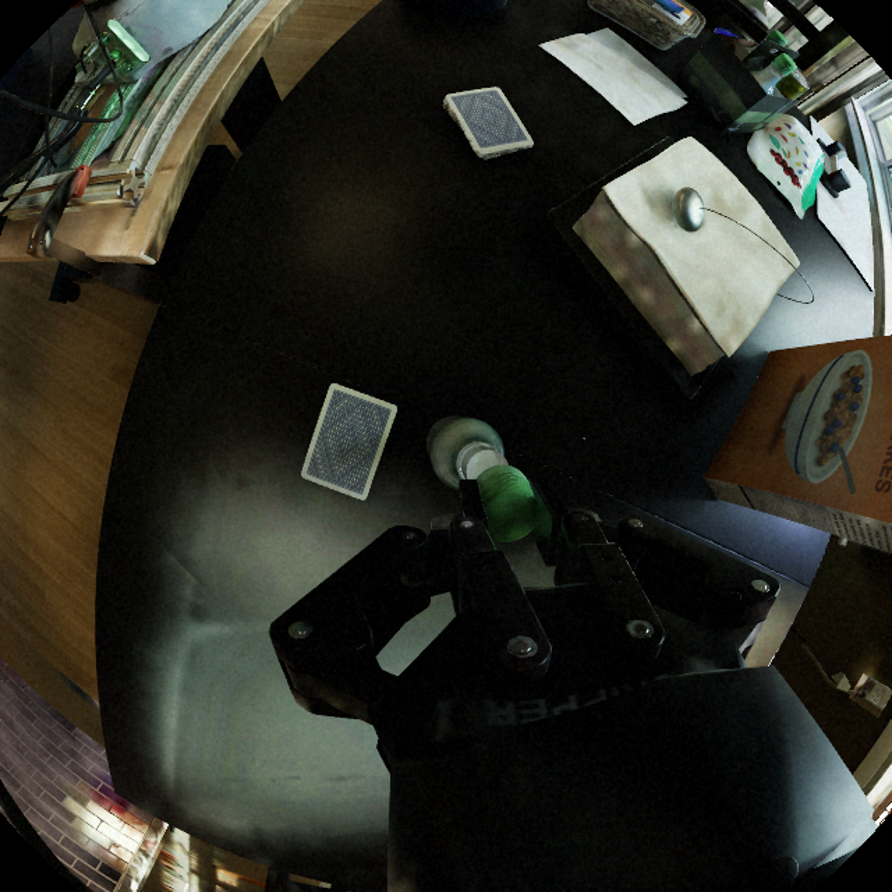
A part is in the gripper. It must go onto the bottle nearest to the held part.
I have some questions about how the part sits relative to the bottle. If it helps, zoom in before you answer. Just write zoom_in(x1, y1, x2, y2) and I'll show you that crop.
zoom_in(430, 420, 570, 560)
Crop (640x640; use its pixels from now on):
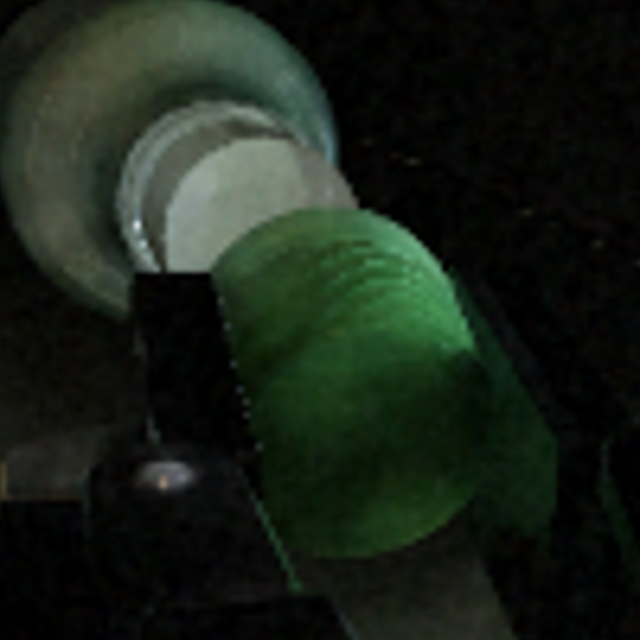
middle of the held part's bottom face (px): [319, 320]
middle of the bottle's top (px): [262, 236]
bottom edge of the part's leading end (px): [309, 428]
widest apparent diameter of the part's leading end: 259 px
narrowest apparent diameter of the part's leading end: 218 px
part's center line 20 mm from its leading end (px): [355, 432]
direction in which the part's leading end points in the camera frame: [-0.04, -0.40, 0.92]
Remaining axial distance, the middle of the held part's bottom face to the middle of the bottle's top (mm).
Hard to tell when looking along the axis: roughly 10 to 30 mm. A look from the side would settle it.
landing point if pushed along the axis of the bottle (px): [288, 292]
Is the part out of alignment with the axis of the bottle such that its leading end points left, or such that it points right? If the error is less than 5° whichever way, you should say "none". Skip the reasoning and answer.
none
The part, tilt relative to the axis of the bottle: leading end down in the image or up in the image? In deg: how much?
up, 18°
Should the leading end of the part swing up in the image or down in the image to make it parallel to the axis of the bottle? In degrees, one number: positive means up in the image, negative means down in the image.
-18
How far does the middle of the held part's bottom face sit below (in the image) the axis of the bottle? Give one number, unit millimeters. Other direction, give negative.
6
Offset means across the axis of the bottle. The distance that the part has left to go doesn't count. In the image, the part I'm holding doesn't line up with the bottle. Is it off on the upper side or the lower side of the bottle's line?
lower
